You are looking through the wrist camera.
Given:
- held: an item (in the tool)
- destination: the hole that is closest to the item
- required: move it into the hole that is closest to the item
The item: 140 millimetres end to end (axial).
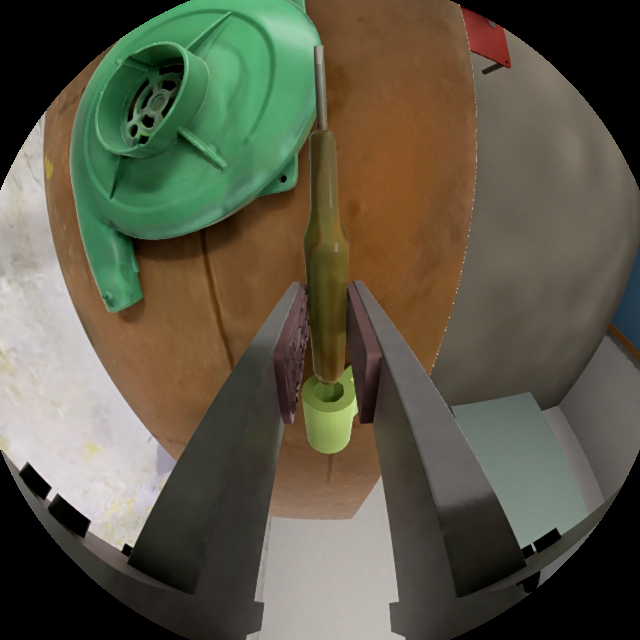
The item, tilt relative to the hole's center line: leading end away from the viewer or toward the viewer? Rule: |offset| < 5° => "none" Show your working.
Leading end at [328, 379]
50 mm back along its center line: [327, 290]
If it were straight, that would be at [328, 289]
The difference has a component of 1.4 px toward the viewer
At about 1.17 px/mm, that's 1.4 / 1.17 = 1.2 mm
Its rear end leans asin(1.2 / 50) = 1° that way, so its leading end points away from the viewer
=> none
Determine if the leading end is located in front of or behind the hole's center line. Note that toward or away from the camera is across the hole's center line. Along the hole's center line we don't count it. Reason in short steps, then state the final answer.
Leading end at [328, 379], hole at [328, 390]
Gap along the axis ≈ 10.8 mm
Pushed straight in, it lands at [328, 392]
Its miss has a component of 2.3 px toward the viewer
Scale that way ≈ 1.42 px/mm
Offset = 2.3 / 1.42 = 1.6 mm
=> In front
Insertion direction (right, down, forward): [0.02, 0.83, 0.55]
